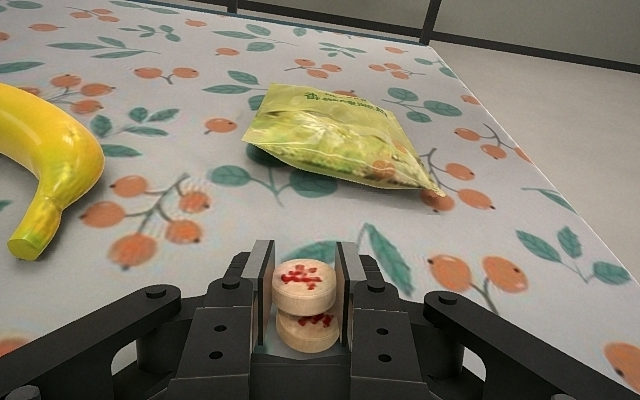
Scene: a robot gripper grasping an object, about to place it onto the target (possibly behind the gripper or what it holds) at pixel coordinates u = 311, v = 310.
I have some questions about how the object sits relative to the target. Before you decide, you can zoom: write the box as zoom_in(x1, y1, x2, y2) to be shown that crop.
zoom_in(230, 190, 390, 350)
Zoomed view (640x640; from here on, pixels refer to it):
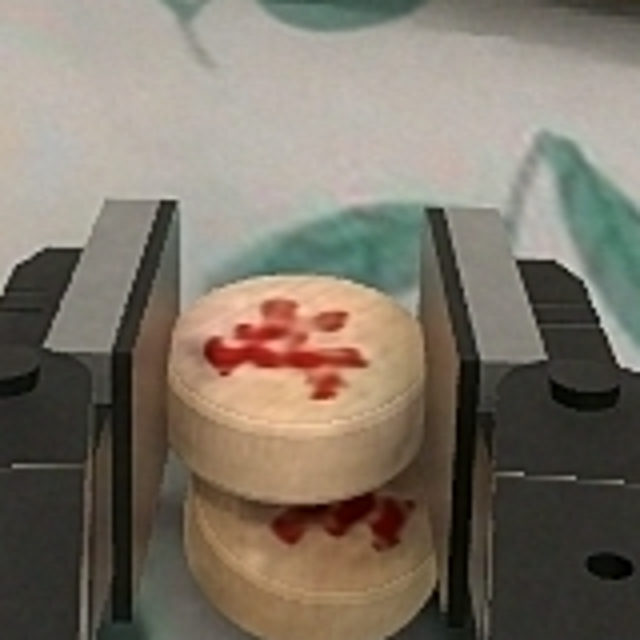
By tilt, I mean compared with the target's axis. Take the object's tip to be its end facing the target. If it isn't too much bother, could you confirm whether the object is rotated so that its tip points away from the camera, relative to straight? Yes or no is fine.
No
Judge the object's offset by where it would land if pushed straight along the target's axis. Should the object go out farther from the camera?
No
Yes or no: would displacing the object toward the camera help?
Yes
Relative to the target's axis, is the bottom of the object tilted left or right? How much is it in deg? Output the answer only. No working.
Right, 8°
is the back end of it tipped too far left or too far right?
left
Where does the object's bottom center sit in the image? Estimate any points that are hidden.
[296, 425]
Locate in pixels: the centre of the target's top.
[325, 481]
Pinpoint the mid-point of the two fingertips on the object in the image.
[298, 328]
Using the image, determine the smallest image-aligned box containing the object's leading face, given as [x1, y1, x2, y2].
[163, 349, 427, 512]
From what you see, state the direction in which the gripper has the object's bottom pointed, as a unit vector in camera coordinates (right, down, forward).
[-0.03, 0.91, 0.41]
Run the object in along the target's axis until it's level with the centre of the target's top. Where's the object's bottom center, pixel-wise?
[292, 446]
